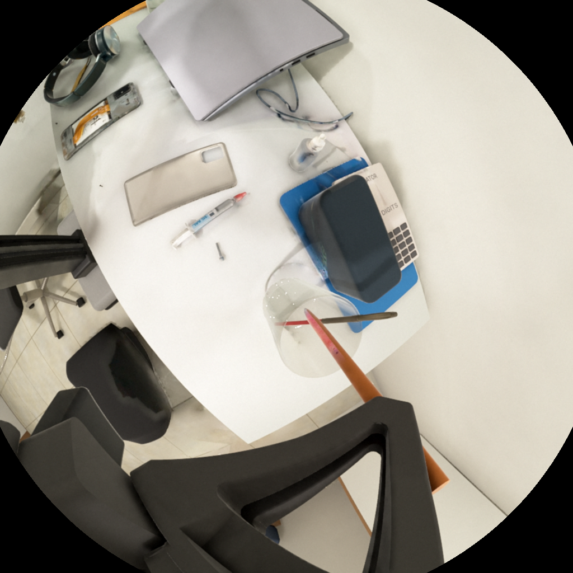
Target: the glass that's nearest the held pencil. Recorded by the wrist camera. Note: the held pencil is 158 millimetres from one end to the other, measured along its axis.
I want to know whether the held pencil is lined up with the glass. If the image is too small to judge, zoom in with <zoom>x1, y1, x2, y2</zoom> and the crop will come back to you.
<zoom>150, 160, 450, 460</zoom>
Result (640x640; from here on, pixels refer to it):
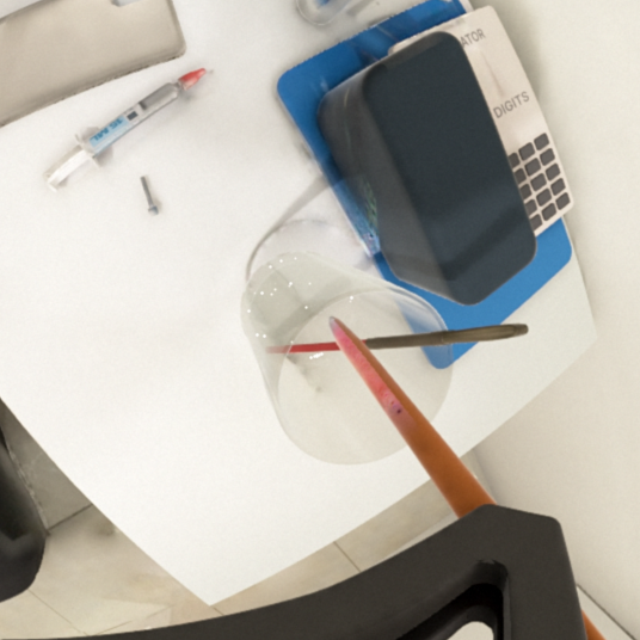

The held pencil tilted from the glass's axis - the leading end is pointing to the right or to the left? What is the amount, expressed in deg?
Right, 3.7 degrees

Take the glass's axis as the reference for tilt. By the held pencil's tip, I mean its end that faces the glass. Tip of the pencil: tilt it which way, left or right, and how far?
3.7° to the left
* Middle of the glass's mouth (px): (370, 383)
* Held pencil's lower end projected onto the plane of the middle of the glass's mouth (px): (330, 318)

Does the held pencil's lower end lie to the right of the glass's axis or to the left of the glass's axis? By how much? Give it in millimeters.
Left, 18 mm

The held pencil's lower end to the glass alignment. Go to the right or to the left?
Right
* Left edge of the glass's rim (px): (278, 393)
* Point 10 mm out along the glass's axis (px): (379, 392)
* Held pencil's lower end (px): (331, 318)

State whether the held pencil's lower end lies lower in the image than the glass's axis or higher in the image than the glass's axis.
Higher

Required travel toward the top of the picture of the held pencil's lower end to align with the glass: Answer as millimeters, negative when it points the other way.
-30
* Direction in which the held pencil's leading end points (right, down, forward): [-0.17, -0.23, 0.96]
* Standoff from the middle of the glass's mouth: 0 mm

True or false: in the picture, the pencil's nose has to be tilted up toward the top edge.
False

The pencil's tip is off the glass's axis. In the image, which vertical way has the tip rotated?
Up
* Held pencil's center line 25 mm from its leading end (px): (349, 341)
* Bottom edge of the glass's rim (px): (364, 460)
